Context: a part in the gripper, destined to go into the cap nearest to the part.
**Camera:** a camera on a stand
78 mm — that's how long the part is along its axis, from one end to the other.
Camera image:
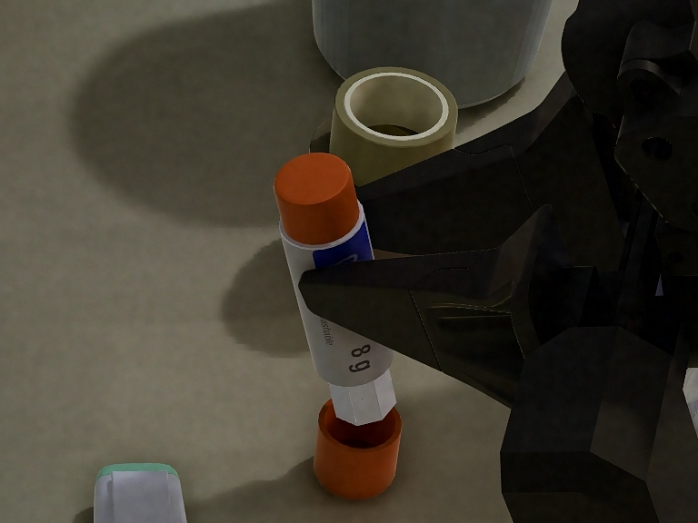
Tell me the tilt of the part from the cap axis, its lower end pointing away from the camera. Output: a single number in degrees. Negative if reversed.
2
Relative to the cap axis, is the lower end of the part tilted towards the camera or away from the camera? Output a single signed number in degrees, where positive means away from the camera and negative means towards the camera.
2
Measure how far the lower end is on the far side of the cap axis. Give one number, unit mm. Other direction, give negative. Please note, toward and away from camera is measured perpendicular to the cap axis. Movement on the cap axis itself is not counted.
1.5
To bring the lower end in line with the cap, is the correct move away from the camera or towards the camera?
Towards
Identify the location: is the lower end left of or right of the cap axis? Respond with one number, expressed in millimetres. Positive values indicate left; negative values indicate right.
-0.3
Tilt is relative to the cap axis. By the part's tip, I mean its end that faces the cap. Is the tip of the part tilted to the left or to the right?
The tip is tilted to the right.
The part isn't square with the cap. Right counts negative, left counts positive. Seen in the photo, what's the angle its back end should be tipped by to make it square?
-14°
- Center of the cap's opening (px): (360, 421)
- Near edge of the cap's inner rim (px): (356, 448)
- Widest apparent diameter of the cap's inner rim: 72 px
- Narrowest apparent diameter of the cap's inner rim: 53 px
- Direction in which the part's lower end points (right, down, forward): [0.16, 0.70, 0.69]
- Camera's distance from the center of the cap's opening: 62.1 cm
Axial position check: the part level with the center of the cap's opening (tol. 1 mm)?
No
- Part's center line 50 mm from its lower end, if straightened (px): (382, 259)
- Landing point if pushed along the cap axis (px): (362, 417)
